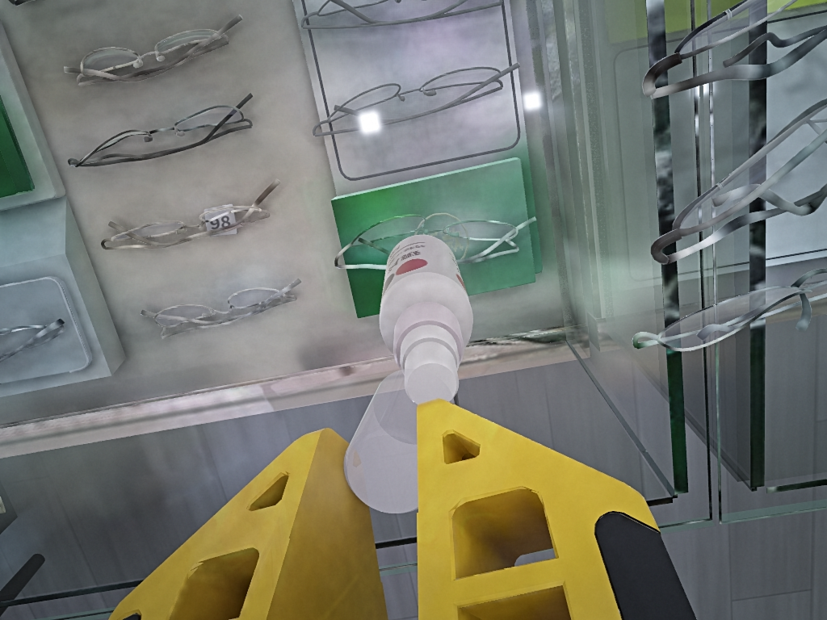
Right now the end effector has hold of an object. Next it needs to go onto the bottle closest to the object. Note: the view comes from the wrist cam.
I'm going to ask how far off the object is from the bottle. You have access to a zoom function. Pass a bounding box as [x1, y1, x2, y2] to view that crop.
[260, 300, 500, 540]
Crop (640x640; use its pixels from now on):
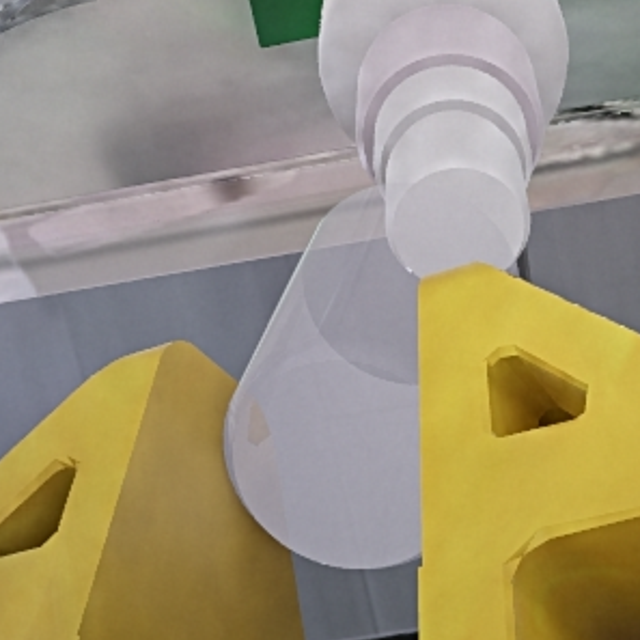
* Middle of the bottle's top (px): [457, 228]
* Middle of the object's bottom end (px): [410, 285]
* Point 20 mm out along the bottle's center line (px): [463, 345]
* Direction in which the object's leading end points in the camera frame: [0.15, -0.27, 0.95]
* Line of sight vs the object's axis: 26°
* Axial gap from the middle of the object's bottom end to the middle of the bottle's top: 19 mm
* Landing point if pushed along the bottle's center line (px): [412, 180]
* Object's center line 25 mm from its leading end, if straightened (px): [407, 483]
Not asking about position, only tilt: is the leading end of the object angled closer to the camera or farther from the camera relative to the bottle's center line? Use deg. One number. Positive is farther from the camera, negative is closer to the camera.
+3
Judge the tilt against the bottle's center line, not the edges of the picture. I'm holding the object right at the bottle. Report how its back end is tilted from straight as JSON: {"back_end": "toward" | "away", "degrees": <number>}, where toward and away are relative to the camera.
{"back_end": "toward", "degrees": 3}
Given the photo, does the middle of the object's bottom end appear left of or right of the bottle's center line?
Left
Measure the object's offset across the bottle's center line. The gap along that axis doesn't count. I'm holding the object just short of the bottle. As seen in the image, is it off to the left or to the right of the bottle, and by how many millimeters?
To the left, 4 mm
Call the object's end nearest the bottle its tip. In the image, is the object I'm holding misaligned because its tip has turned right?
Yes
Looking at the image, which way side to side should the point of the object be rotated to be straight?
Left
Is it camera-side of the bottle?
Yes.
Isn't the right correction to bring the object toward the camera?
No
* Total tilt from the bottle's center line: 8°
